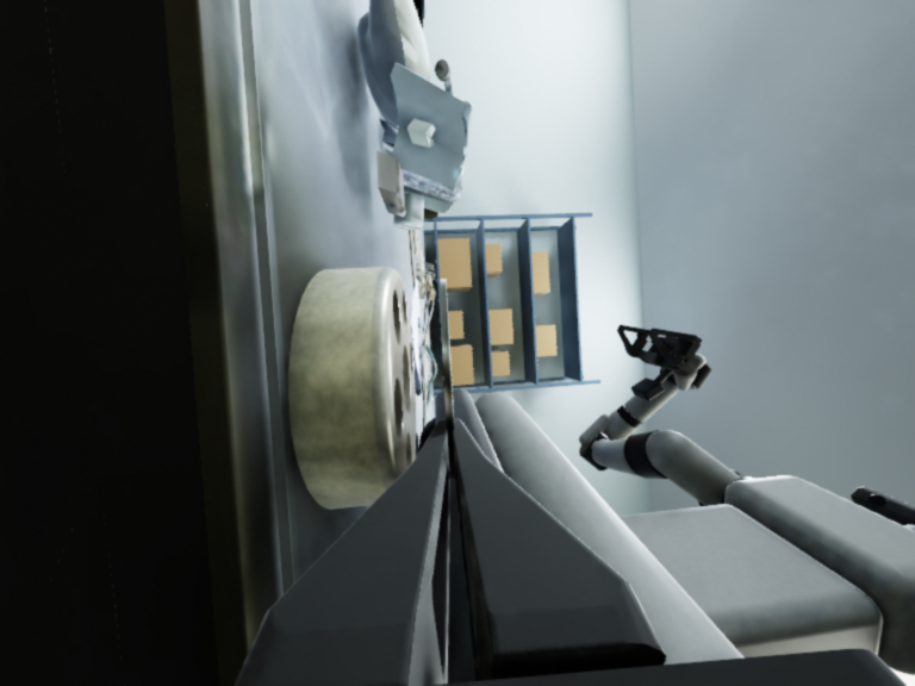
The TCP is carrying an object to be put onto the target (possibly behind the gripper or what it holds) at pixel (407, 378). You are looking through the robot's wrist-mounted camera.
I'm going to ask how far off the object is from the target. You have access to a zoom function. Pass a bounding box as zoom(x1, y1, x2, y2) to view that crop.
zoom(240, 160, 620, 540)
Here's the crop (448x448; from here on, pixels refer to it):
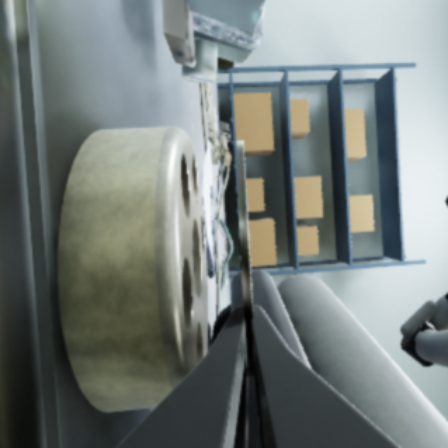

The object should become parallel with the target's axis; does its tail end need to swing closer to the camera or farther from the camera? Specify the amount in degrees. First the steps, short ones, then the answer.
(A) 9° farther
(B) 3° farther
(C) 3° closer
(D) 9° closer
If it were straight, the object would be seen about 92° from end-on
It's seen about 89° from end-on
Its tail end leans 92 - 89 = 3° closer to the camera, so its leading end points farther from the camera
Answer: B

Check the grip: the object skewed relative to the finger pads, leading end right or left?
left
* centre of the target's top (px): (197, 257)
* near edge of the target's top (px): (178, 259)
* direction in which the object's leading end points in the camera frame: [-1.00, 0.06, -0.03]
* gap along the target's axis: 18.8 mm
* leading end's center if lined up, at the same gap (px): (243, 254)
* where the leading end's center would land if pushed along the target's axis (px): (197, 257)
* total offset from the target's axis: 0.6 mm
